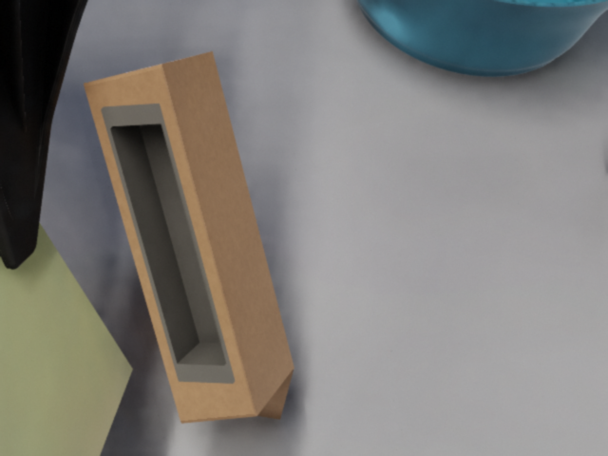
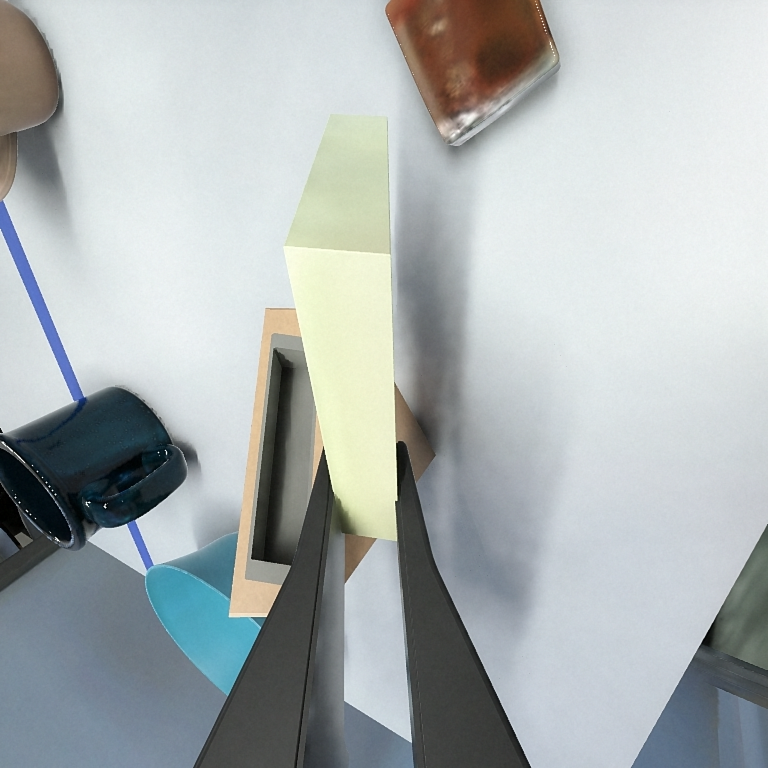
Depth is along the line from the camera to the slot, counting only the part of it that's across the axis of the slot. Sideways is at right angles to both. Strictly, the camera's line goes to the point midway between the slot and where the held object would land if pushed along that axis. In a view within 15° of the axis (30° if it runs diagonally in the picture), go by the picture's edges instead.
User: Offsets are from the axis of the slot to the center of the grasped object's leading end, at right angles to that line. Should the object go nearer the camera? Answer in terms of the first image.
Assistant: Yes

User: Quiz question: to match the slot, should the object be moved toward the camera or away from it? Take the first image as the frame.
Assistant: Toward it

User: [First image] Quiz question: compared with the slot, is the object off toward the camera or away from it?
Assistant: Away from it

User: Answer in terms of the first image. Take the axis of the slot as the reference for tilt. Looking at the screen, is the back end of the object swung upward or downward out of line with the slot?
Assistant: downward

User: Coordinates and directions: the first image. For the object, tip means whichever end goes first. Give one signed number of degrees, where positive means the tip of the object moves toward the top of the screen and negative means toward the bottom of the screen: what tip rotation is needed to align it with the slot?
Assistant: -23

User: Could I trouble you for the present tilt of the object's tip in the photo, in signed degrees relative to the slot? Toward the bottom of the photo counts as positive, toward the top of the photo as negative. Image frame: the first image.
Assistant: -23°
